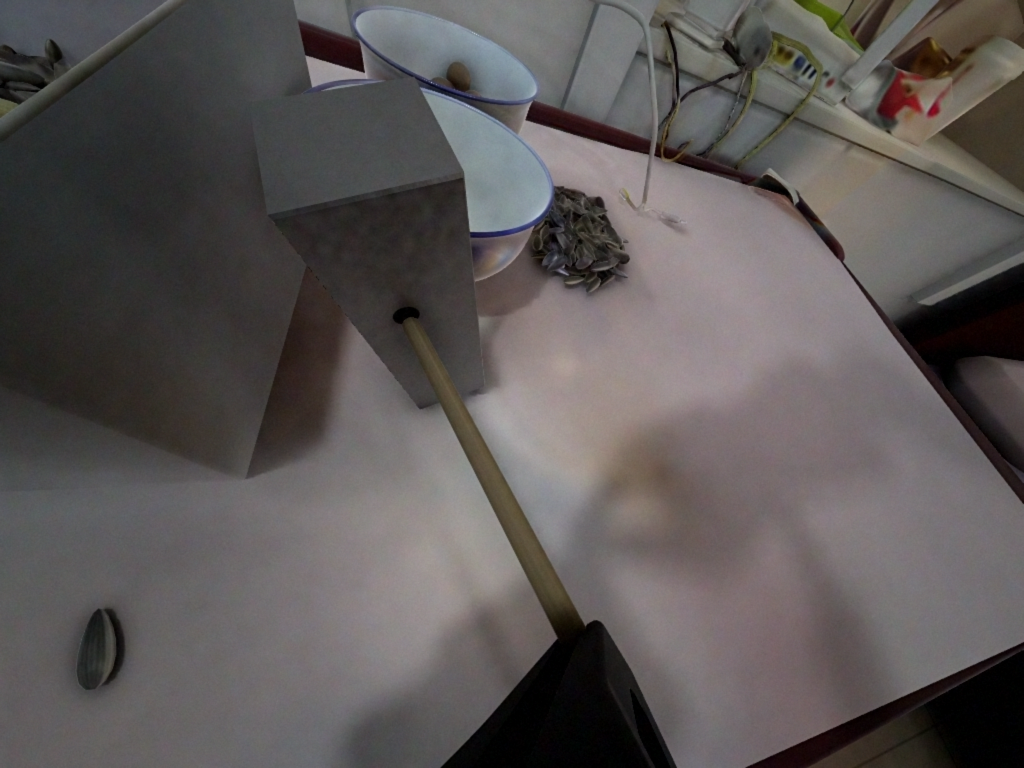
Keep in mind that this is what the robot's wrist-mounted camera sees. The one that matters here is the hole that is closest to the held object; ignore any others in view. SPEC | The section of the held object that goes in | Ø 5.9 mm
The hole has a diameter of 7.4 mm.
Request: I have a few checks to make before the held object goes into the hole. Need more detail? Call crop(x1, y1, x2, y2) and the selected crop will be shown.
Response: crop(360, 280, 460, 380)
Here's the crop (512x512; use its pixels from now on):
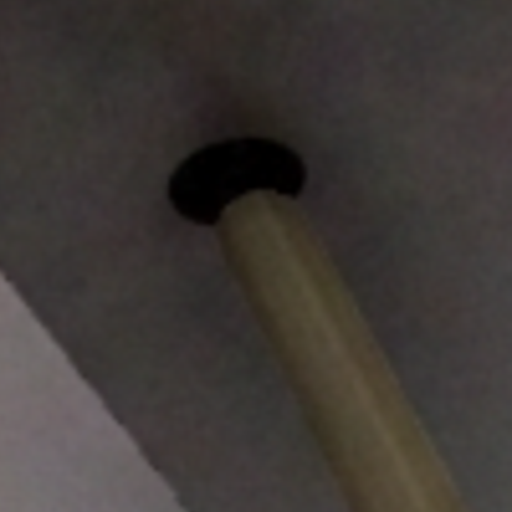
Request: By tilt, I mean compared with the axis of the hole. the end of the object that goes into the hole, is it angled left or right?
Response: left
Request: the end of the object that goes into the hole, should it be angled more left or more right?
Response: right
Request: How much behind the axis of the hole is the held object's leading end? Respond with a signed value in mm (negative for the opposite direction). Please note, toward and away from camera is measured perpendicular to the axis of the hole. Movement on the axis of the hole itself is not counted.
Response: 0.6
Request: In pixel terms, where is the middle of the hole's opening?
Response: [237, 183]
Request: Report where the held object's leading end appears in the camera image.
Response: [250, 209]
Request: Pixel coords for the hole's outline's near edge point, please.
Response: [224, 145]
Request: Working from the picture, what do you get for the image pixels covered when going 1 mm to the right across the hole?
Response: 16.8
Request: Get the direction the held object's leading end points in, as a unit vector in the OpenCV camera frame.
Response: [-0.49, -0.83, 0.26]
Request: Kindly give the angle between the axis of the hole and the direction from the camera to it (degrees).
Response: 52°
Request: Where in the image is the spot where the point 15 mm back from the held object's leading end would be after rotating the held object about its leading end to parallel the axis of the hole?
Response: [318, 413]
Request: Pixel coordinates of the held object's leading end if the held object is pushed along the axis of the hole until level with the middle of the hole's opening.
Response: [243, 188]
